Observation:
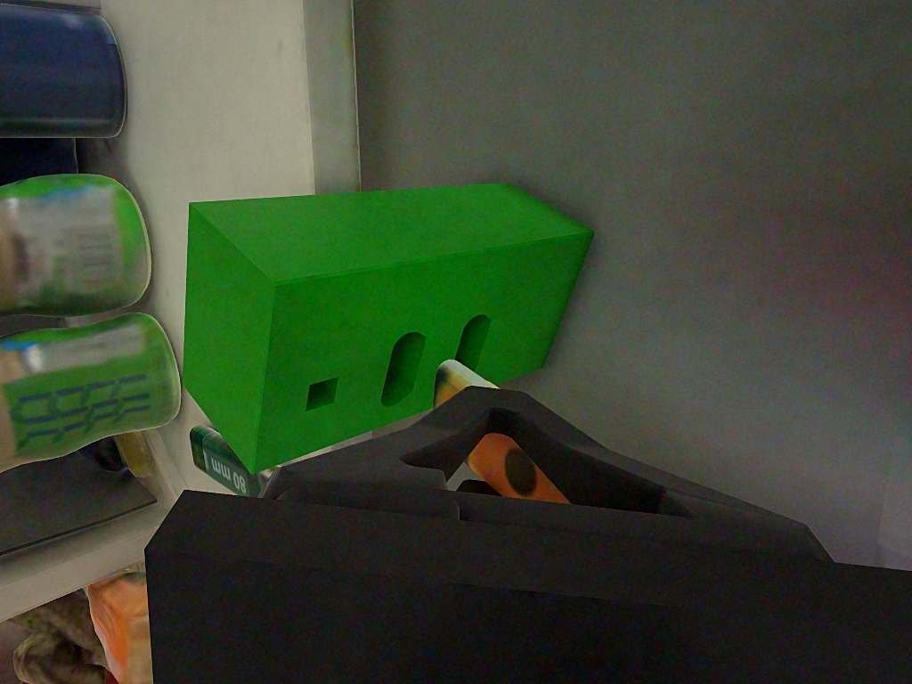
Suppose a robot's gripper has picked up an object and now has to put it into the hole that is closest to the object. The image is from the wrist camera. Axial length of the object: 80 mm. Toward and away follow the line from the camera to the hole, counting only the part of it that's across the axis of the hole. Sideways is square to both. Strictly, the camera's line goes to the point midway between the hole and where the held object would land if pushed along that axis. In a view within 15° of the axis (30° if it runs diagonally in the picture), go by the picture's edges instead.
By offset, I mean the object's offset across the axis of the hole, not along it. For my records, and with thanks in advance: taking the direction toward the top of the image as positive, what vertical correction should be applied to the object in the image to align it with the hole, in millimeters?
-2 mm

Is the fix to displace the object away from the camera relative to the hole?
No

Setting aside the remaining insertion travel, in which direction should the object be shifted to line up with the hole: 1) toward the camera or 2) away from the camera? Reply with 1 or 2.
1

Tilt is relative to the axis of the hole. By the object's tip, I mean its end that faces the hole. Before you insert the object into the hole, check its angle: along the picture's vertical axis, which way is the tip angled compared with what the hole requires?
Down

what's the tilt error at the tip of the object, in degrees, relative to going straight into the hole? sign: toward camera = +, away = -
-16°
